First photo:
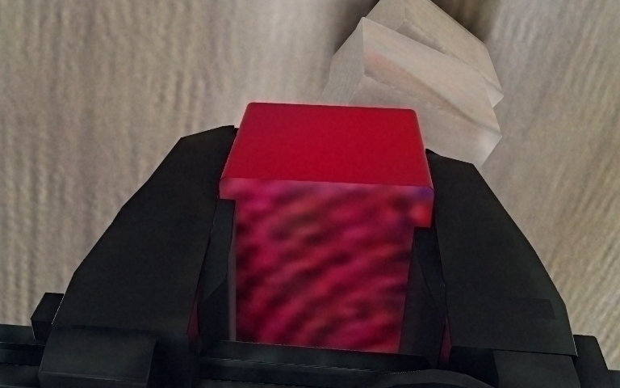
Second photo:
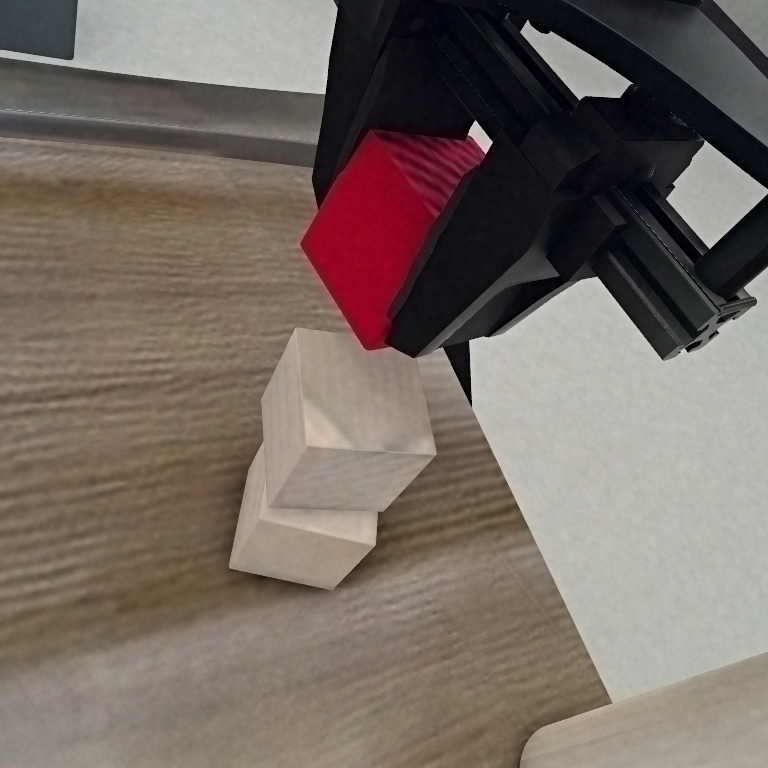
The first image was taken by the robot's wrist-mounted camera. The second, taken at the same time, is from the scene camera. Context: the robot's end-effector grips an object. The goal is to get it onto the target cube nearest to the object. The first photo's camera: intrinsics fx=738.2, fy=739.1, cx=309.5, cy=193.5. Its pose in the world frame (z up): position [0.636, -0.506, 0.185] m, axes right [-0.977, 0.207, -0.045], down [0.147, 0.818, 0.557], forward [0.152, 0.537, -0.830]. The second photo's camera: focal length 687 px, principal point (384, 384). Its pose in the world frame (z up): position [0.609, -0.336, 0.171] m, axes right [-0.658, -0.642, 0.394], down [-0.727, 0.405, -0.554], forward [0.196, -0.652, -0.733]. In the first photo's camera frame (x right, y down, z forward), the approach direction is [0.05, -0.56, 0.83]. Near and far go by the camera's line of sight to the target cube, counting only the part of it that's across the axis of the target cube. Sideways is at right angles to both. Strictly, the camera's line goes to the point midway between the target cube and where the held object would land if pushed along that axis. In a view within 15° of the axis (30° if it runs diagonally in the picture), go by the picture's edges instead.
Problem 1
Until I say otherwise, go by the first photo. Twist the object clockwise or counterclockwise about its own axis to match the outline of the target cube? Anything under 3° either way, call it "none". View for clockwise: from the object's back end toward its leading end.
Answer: clockwise

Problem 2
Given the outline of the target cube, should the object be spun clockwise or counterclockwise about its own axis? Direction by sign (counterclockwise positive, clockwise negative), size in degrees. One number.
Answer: -23

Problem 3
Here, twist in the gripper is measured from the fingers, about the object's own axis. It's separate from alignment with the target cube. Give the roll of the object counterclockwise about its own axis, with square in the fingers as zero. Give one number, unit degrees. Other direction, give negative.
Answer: 2

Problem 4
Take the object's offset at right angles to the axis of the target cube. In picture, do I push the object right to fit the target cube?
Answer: Yes

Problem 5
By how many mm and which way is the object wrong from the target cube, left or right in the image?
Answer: 13.0 mm left

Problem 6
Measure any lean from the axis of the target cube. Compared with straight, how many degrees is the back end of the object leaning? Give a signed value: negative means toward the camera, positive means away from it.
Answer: -6°

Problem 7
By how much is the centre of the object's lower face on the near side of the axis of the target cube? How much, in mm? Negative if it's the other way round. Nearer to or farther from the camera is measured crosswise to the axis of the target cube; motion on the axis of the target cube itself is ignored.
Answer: 6.8

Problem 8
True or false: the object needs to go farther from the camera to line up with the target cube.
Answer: True
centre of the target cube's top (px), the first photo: (398, 166)
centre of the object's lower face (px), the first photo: (328, 182)
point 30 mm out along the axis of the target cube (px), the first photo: (408, 262)
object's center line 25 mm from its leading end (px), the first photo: (323, 259)
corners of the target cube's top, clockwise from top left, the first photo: (364, 73), (504, 136), (427, 246), (298, 193)
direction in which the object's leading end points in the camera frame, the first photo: [0.05, -0.46, 0.89]
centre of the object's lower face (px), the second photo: (383, 289)
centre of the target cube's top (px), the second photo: (366, 388)
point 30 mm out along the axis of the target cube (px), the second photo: (427, 298)
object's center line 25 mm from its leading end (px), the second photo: (447, 199)
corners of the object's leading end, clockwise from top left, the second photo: (297, 242), (398, 238), (464, 334), (365, 352)
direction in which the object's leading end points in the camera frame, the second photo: [-0.48, 0.58, 0.66]
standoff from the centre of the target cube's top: 15.6 mm
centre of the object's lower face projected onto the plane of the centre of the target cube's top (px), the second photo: (356, 334)
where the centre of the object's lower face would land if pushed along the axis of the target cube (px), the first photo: (330, 138)
